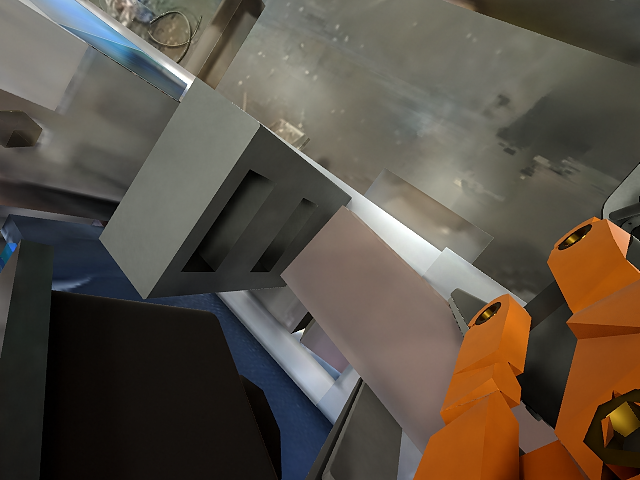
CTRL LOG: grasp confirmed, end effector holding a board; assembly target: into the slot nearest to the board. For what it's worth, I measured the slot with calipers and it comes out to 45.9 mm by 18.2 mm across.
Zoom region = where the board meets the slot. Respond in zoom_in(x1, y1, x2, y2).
zoom_in(220, 110, 540, 430)
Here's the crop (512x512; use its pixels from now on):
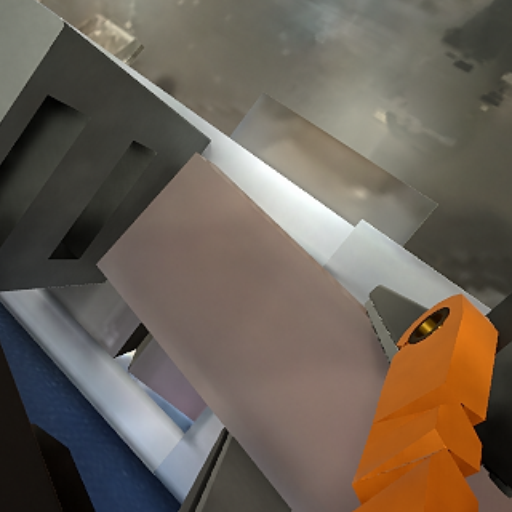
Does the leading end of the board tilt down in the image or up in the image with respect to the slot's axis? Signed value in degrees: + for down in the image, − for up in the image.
-6
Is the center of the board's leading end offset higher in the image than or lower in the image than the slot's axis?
higher
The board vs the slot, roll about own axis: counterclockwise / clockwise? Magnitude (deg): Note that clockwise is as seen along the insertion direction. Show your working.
Across its leading end, its midline runs from [110, 265] to [206, 159]
Matched to the slot, that would run from [110, 265] to [206, 159]
So it's rolled about 0°
Final answer: 0°
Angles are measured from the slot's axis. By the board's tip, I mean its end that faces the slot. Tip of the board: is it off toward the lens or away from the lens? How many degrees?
Away from the lens, 2°
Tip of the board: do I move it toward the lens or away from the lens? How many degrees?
Toward the lens, 2°
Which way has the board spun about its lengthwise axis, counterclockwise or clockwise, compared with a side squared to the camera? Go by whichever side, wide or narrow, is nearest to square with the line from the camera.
counterclockwise
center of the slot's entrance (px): [104, 204]
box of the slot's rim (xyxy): [47, 140, 157, 259]
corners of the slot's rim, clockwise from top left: [133, 140], [157, 152], [79, 259], [47, 259]
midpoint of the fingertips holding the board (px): [327, 391]
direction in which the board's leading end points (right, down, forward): [-0.62, -0.67, 0.40]
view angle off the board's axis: 67°
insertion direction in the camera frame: [-0.71, -0.61, 0.36]
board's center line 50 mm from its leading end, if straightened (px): [287, 326]
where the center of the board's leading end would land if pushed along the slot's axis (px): [121, 182]
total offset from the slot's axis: 9.0 mm
